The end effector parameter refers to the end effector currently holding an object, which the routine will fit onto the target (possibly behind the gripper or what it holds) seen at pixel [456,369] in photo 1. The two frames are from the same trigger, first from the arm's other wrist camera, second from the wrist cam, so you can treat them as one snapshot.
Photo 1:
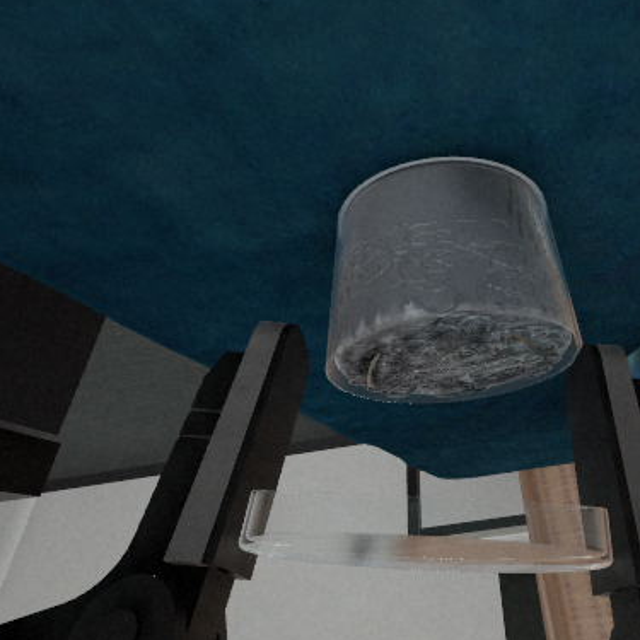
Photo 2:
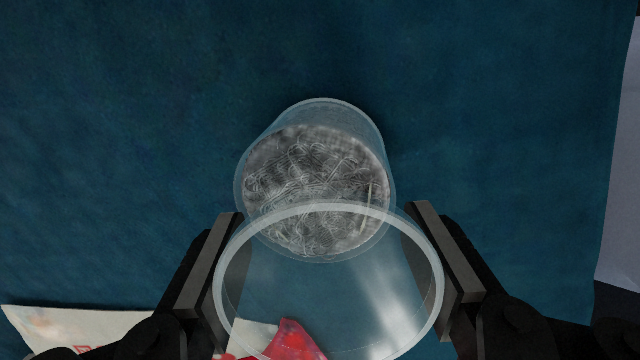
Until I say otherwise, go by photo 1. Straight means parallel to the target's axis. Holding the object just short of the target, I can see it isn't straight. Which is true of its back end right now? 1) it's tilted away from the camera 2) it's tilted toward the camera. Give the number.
1
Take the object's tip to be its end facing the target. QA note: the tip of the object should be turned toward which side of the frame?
Left
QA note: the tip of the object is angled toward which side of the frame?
Right
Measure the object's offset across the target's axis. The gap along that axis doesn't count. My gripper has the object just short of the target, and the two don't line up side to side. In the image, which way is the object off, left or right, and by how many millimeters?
Left, 7 mm
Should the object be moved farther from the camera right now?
Yes
